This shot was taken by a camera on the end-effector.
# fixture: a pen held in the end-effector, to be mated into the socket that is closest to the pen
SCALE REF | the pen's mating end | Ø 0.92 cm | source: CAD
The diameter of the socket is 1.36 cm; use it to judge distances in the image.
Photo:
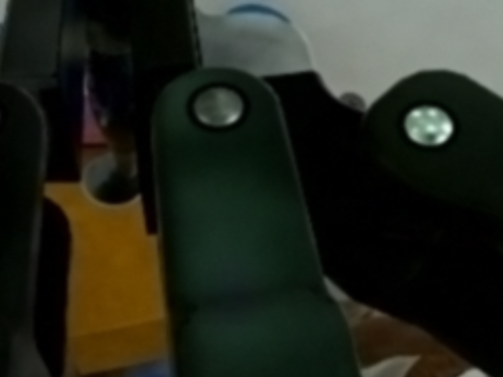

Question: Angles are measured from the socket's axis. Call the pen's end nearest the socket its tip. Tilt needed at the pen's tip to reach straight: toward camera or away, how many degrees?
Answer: Toward, 4°
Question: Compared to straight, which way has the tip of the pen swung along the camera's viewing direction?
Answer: Away from the camera
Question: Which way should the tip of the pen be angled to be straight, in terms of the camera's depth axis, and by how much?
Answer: Toward the camera, 4°
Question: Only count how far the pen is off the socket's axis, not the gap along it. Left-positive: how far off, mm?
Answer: -3 mm
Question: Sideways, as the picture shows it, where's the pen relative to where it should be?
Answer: Too far right
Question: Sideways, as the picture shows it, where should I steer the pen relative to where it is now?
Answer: Further left
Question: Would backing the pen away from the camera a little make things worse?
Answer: No
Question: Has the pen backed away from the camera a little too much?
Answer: No
